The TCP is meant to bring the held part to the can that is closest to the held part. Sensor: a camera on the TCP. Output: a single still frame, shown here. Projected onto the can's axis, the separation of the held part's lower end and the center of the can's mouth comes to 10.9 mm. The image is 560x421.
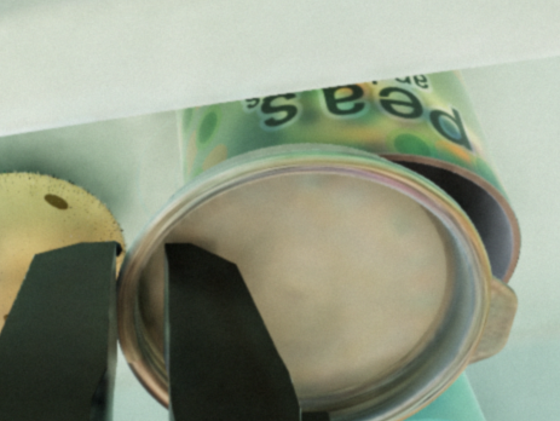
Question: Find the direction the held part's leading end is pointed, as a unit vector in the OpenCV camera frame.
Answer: [0.00, -0.50, 0.87]

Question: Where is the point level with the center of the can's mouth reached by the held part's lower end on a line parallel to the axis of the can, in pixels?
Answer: (287, 234)

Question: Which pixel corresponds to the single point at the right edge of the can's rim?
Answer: (513, 241)

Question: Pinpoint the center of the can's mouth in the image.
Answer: (355, 270)

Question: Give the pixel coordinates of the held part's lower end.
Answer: (296, 280)

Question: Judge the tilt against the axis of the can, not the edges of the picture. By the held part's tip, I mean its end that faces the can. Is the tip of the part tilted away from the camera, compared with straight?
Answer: Yes

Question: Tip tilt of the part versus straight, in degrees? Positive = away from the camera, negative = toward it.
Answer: +12°

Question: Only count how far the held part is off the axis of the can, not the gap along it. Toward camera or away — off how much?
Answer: 14.1 mm toward the camera.

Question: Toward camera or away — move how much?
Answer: 14.1 mm away from the camera.
